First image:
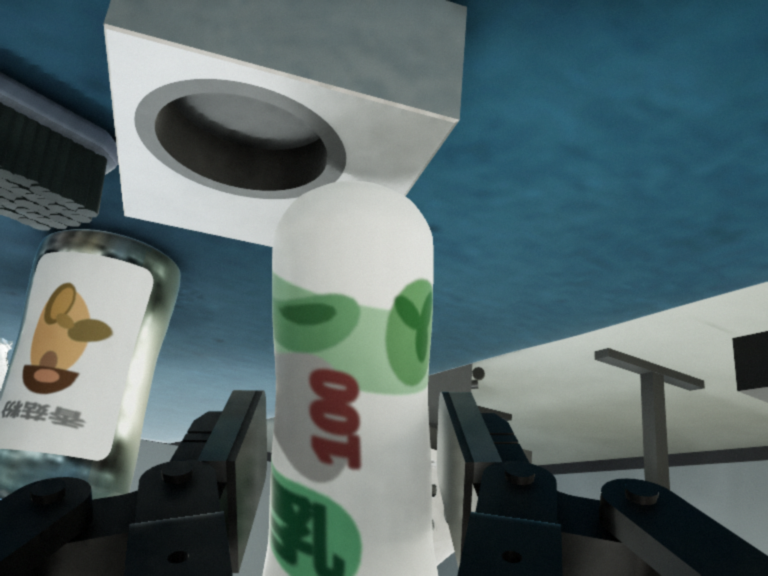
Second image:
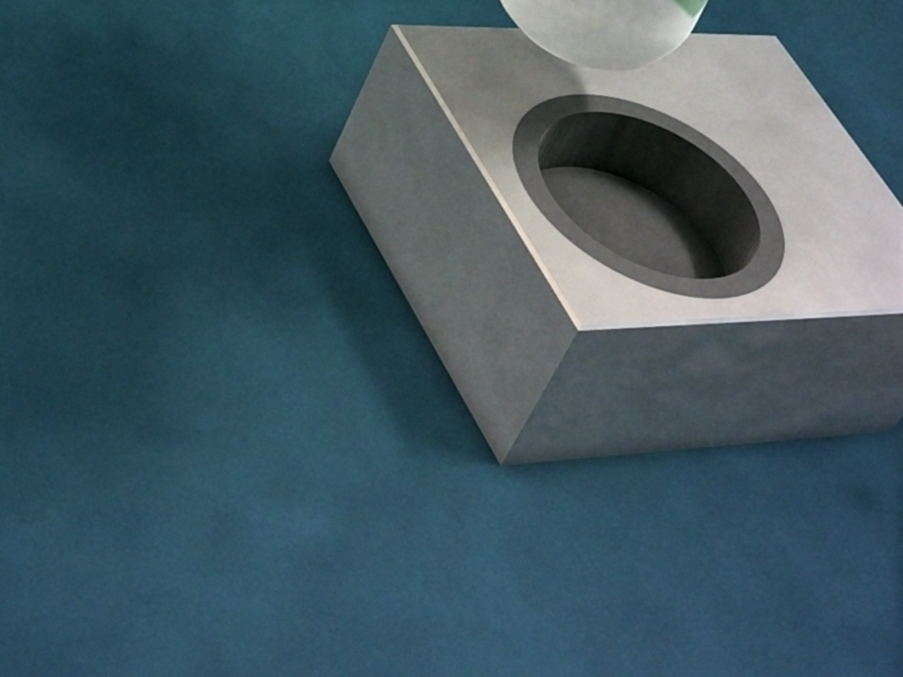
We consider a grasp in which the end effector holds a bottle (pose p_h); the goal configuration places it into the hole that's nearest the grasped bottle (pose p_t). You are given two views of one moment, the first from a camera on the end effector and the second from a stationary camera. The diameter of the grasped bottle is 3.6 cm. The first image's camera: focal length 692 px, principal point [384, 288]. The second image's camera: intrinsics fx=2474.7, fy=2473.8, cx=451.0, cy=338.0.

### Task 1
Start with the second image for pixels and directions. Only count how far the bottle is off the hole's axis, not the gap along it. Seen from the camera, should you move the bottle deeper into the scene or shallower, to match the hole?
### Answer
Shallower
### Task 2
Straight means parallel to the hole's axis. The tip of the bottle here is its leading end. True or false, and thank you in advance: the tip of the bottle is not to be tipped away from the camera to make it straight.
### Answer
False
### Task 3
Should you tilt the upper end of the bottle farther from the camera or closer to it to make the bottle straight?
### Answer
closer
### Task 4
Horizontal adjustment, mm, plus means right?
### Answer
25 mm
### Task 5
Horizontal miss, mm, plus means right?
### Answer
-25 mm
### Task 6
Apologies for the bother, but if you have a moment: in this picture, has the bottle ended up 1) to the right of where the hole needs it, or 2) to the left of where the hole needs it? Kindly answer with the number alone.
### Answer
2
